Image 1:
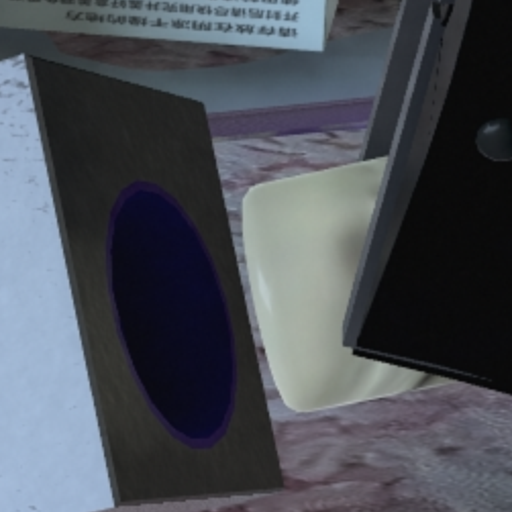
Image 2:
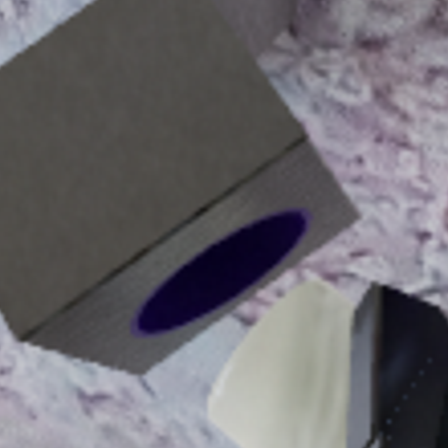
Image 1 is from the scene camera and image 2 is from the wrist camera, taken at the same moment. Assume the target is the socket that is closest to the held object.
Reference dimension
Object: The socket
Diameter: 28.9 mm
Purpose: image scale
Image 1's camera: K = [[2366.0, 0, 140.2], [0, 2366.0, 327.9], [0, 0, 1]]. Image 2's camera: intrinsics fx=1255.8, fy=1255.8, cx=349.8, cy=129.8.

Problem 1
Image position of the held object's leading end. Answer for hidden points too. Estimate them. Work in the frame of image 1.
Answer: [264, 302]
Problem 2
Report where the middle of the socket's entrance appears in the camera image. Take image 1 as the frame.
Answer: [174, 314]
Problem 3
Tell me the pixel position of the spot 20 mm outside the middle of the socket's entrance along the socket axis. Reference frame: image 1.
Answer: [333, 271]
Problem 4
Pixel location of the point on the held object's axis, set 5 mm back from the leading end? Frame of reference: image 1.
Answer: [308, 292]
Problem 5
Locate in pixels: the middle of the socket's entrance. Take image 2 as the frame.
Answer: [223, 273]
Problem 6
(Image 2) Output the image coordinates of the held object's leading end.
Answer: [262, 343]
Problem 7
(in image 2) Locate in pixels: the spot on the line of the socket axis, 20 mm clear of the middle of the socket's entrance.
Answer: [297, 386]
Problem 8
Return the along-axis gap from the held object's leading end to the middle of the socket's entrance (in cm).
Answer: 1.2 cm
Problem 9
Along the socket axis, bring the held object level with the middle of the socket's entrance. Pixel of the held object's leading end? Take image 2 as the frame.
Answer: [219, 279]
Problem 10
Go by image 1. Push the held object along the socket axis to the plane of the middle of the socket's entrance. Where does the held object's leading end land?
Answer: [172, 326]
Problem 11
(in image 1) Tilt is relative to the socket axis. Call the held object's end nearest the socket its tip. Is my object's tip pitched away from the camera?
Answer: No.
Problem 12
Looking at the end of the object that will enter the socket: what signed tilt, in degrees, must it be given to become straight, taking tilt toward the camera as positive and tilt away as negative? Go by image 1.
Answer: -16°
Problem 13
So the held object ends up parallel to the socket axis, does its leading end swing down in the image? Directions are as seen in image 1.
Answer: Yes
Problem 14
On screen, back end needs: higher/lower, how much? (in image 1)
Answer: Higher, 3°
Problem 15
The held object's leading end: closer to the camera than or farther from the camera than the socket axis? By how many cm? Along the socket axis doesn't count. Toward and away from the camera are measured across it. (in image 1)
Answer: Closer, 0.1 cm
